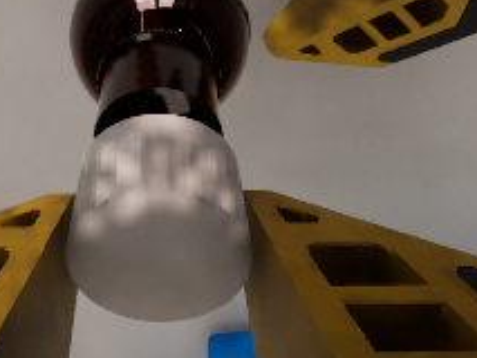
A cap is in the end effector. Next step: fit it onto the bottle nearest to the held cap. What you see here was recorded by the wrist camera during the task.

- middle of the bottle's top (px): (158, 140)
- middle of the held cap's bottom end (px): (159, 177)
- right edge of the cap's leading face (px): (239, 178)
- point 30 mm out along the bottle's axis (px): (156, 278)
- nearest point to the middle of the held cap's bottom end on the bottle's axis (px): (157, 166)
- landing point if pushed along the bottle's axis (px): (159, 150)
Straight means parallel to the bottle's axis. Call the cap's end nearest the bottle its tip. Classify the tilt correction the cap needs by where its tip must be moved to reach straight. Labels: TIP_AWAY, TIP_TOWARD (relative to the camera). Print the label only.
TIP_TOWARD
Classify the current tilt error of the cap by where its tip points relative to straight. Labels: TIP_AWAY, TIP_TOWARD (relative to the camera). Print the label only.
TIP_AWAY
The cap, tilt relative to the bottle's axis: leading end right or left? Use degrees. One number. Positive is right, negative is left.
0
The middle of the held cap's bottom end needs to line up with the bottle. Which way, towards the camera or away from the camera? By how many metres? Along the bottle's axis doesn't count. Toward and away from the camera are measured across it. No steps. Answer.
0.0027 m towards
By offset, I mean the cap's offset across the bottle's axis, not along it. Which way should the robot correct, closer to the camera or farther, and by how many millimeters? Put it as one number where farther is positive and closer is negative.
-2.7 mm
